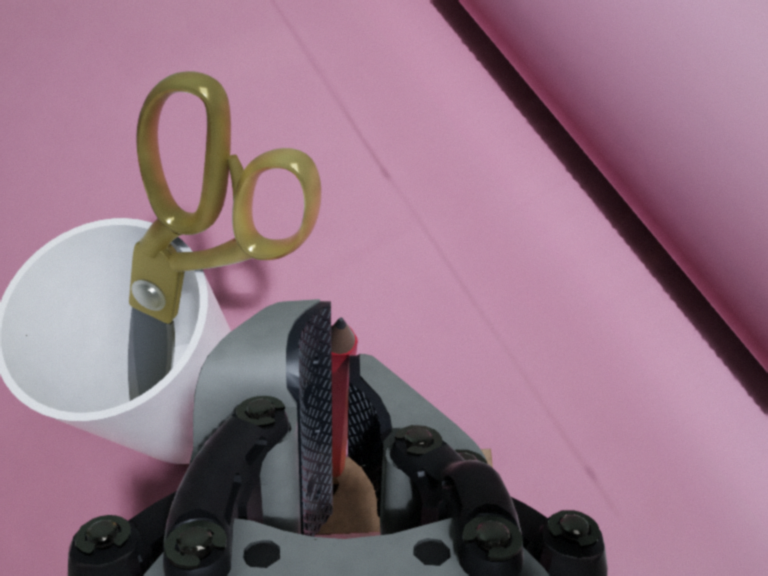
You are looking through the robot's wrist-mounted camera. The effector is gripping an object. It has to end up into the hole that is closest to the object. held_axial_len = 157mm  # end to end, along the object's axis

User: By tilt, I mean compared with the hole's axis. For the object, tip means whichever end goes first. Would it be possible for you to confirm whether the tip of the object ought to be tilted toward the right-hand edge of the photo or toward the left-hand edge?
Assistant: It ought to be tilted toward the right-hand edge.

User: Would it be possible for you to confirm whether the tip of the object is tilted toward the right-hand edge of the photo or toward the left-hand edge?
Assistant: It is tilted toward the left-hand edge.

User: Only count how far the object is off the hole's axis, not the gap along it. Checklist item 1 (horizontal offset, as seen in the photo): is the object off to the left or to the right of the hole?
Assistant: Right

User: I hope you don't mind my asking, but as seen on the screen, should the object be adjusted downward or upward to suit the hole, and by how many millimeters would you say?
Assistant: Downward, 6.2 mm
